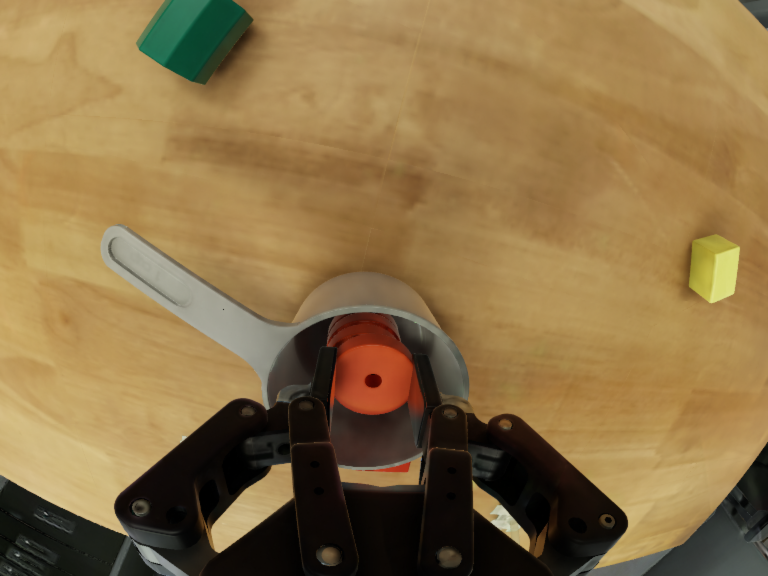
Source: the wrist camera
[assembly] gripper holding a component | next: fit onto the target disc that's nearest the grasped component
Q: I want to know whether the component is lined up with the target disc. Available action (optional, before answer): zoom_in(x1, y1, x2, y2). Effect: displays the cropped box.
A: zoom_in(270, 280, 430, 440)
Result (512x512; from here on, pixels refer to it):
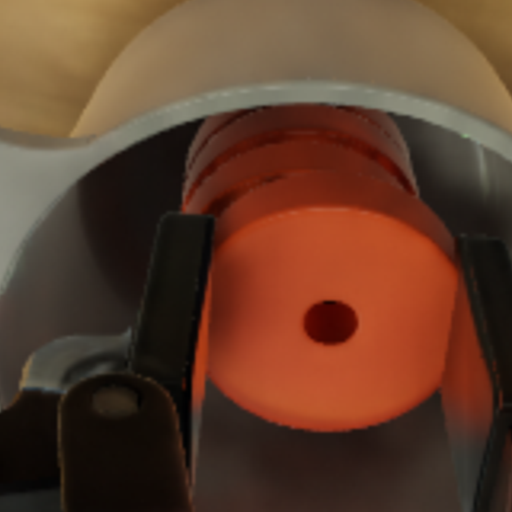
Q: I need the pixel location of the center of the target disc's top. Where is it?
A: [302, 283]
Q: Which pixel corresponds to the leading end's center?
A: [328, 285]
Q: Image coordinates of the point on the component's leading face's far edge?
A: [332, 389]
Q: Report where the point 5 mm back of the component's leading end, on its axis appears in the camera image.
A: [328, 305]
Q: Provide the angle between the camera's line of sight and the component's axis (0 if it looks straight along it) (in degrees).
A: 34 degrees
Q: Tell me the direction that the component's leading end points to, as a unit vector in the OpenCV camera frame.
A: [-0.04, -0.38, 0.92]
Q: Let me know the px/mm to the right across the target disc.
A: 6.9
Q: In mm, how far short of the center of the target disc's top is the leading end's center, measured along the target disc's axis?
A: 7.5 mm
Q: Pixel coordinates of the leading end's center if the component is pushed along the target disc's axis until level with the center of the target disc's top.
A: [326, 256]
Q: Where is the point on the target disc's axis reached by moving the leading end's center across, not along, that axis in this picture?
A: [302, 312]
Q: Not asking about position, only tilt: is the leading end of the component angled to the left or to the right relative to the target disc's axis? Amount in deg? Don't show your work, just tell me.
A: right, 1 degree
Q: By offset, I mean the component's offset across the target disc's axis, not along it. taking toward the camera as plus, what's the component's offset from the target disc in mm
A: +4.6 mm
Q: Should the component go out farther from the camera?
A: Yes
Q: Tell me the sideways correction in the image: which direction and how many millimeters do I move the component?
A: Left, 3.7 mm
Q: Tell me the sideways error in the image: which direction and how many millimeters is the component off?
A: Right, 3.7 mm
